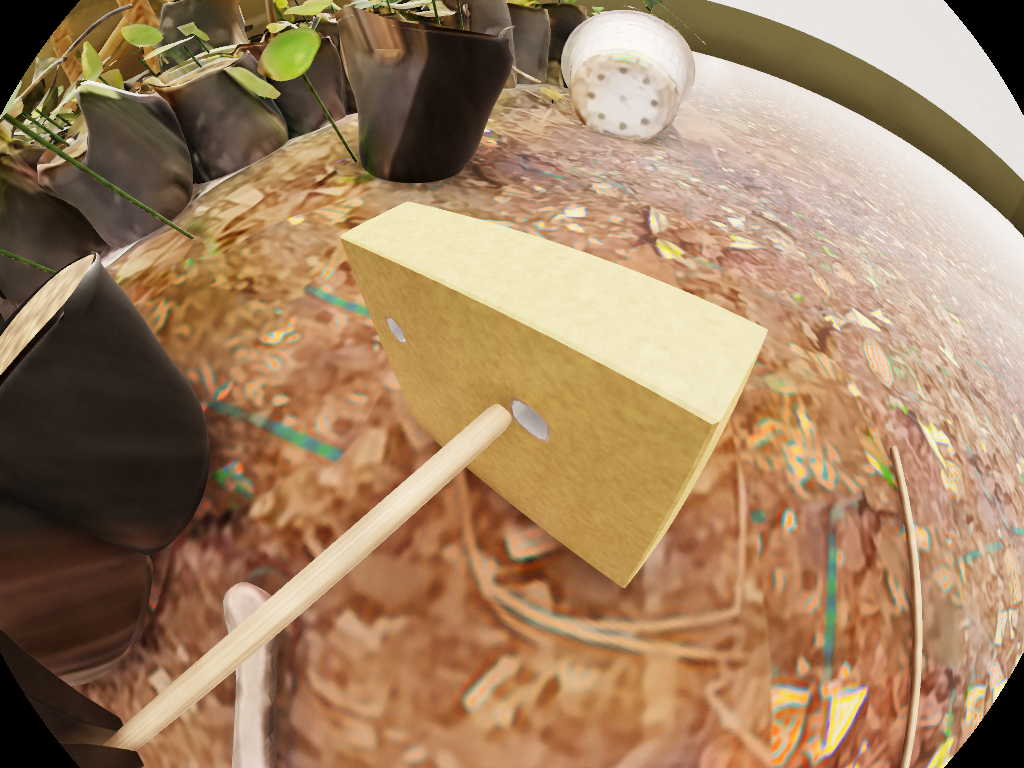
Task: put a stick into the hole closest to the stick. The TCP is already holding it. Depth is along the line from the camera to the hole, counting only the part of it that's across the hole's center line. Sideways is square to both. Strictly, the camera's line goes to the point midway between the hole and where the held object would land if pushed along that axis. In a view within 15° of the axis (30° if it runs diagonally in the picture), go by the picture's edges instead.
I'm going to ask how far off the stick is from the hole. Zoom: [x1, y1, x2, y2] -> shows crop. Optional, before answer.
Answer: [420, 330, 600, 510]
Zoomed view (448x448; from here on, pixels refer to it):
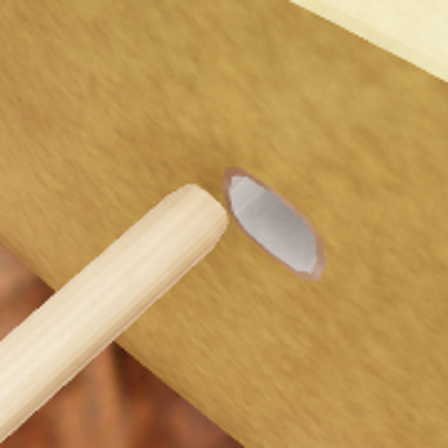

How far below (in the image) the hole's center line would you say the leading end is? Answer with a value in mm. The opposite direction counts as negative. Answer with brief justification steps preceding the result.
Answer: Leading end at (207, 205), hole at (272, 225)
Gap along the axis ≈ 3.8 mm
Pushed straight in, it lands at (240, 176)
Its miss has a component of 56.9 px toward the top of the picture
Scale that way ≈ 12.23 px/mm
Offset = 56.9 / 12.23 = 4.7 mm
Answer: -4.7
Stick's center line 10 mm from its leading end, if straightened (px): (116, 286)
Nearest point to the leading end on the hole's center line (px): (240, 254)
